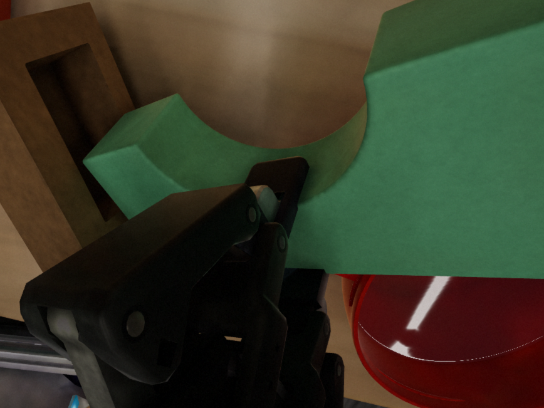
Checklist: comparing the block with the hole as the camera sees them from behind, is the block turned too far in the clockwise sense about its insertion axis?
No

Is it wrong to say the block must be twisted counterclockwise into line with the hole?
Yes

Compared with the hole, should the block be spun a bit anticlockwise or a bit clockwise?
clockwise

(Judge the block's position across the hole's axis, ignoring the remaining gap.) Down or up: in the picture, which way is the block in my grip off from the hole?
down

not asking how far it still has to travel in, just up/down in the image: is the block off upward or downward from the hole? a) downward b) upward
a

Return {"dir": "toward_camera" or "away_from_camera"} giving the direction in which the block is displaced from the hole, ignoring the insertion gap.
{"dir": "away_from_camera"}

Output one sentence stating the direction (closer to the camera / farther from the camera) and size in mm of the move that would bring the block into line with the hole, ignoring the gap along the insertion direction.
Move it 19 mm closer to the camera.

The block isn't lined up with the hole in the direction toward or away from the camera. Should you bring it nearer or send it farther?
Nearer

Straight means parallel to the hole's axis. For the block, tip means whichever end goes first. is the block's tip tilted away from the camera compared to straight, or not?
yes

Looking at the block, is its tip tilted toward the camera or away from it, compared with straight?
away

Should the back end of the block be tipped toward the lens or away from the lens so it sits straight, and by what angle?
Away from the lens, 4°
